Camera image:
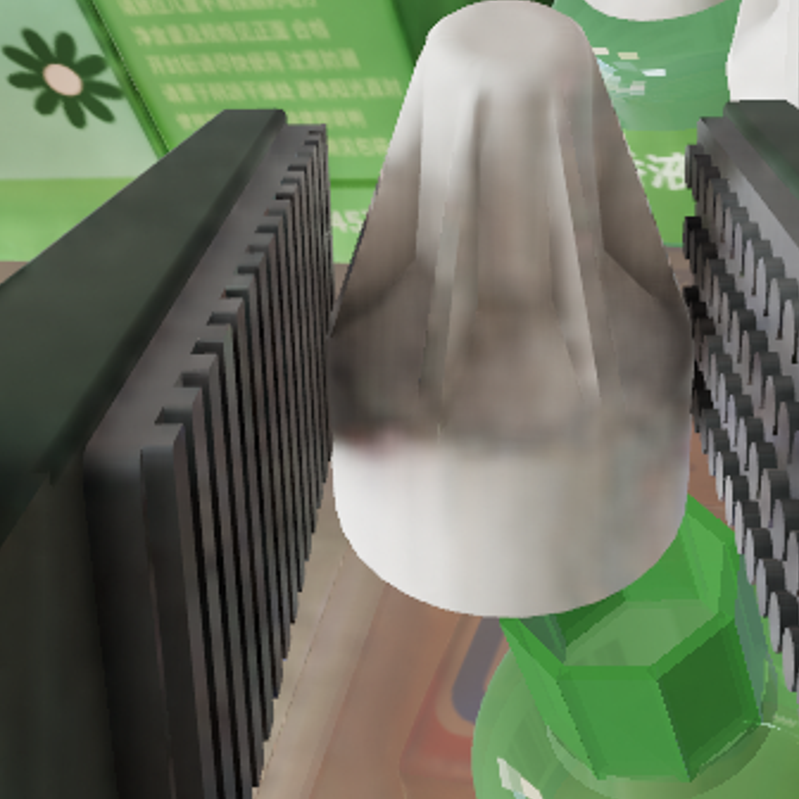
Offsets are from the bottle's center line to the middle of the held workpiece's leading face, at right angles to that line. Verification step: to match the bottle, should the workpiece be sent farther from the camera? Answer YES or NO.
YES
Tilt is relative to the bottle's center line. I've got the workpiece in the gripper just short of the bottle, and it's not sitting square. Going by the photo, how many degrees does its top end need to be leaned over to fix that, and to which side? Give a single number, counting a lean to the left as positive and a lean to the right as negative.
15°
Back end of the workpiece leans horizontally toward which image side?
Right
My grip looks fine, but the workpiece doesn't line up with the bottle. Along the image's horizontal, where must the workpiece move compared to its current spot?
To the right of it.
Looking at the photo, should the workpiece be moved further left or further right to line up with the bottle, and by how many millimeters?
Further right, 6 mm
